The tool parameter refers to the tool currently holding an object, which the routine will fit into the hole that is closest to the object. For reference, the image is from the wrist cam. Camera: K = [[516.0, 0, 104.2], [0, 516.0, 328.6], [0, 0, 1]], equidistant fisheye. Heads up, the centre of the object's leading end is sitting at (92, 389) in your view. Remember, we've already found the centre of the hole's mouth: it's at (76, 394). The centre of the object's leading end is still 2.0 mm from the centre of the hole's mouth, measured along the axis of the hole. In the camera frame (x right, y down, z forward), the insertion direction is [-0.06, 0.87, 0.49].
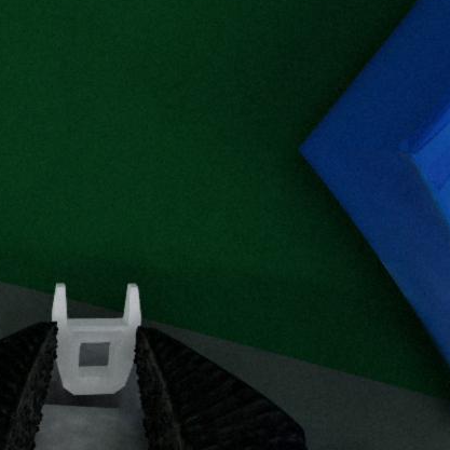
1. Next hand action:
Swing the object's back end 7 deg towards the camera, pivoting on its leading end. Turn it 10 deg clockwise, as seen from its back end. Shift the object 4.5 mm left. Then guide it straight in.
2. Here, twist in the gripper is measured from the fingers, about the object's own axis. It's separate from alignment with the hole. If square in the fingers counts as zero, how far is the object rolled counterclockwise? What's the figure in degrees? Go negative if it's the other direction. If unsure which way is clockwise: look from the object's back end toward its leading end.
9
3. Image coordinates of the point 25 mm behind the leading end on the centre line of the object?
(97, 304)
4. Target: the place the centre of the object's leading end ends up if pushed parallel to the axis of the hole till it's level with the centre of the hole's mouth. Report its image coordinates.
(92, 395)
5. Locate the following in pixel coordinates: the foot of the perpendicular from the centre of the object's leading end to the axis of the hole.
(76, 388)
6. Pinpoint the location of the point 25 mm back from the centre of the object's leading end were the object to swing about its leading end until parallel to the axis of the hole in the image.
(97, 309)
